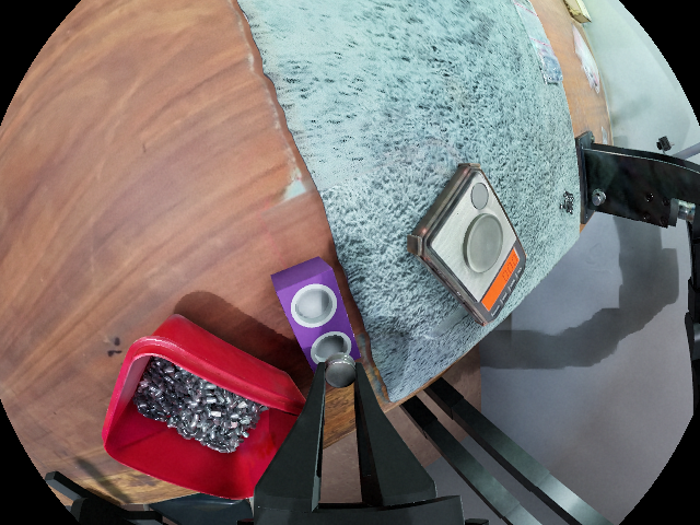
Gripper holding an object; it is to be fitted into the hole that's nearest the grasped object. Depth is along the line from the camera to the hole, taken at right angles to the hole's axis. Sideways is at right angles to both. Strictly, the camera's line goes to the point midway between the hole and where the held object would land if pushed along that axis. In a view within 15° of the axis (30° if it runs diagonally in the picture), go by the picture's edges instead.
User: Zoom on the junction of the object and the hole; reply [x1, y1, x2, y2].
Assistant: [270, 310, 380, 420]
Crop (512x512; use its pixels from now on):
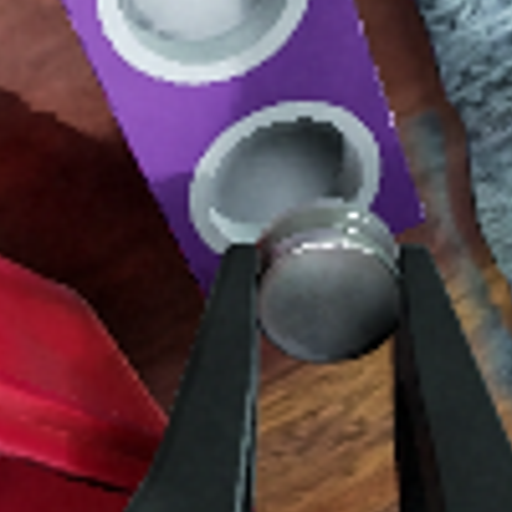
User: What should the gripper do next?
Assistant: Tilt the object's rear end 13° right and 16° farther from the camera, pivoting on its leading end. Then push it straight in.
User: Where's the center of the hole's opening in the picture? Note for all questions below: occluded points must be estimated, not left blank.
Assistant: [287, 187]
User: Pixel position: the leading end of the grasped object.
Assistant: [325, 259]
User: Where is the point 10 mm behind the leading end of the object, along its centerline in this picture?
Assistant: [328, 301]
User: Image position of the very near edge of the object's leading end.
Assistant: [296, 202]
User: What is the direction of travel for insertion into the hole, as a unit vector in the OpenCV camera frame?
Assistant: [-0.38, -0.25, 0.89]
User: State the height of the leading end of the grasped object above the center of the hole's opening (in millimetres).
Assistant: 15.4
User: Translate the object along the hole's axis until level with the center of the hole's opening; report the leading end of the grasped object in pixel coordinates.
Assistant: [284, 190]
